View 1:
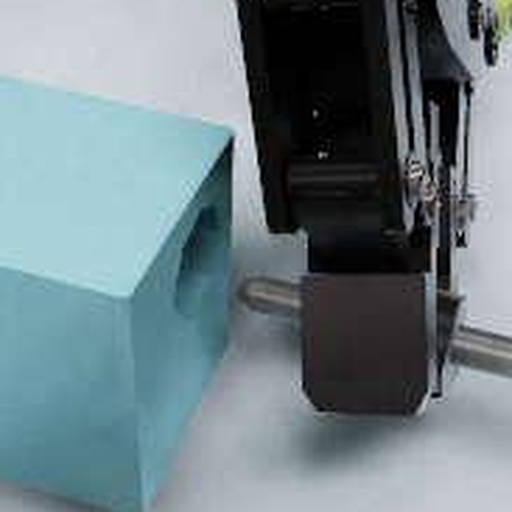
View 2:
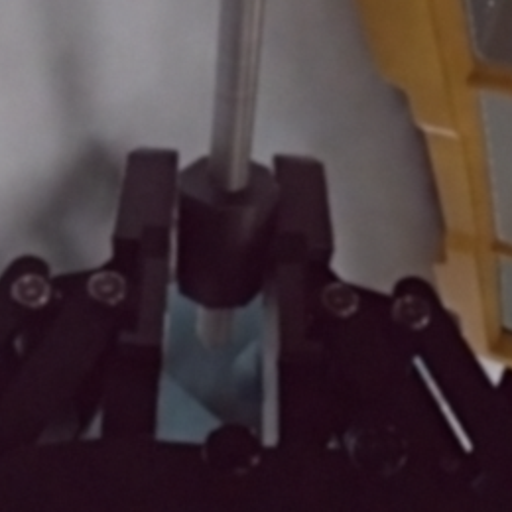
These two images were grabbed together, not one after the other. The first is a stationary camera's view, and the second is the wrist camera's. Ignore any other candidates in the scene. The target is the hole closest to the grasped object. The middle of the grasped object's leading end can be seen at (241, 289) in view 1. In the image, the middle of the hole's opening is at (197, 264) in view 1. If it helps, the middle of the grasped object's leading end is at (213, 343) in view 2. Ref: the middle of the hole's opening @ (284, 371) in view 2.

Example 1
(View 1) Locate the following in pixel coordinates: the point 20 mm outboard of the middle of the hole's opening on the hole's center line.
(327, 297)
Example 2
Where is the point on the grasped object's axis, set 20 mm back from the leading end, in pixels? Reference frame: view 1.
(359, 319)
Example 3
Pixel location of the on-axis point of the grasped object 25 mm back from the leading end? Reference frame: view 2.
(223, 232)
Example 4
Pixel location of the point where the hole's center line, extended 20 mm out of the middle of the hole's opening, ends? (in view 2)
(281, 286)
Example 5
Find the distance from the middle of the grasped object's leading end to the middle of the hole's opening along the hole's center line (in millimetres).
5
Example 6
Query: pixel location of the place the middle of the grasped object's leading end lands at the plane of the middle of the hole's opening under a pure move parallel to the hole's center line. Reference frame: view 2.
(216, 361)
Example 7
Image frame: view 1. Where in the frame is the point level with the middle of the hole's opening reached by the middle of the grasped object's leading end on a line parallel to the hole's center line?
(213, 282)
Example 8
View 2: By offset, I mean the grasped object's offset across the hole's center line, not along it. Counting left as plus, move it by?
-12 mm
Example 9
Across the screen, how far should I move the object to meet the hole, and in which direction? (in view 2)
12 mm to the right
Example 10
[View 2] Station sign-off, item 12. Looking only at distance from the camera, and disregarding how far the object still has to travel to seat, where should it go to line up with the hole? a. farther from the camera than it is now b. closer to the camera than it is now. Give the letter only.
b
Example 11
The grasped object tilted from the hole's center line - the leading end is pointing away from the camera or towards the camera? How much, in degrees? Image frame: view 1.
7.9 deg away
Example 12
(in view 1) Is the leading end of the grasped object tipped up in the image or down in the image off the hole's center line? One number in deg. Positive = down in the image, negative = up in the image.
+0.1
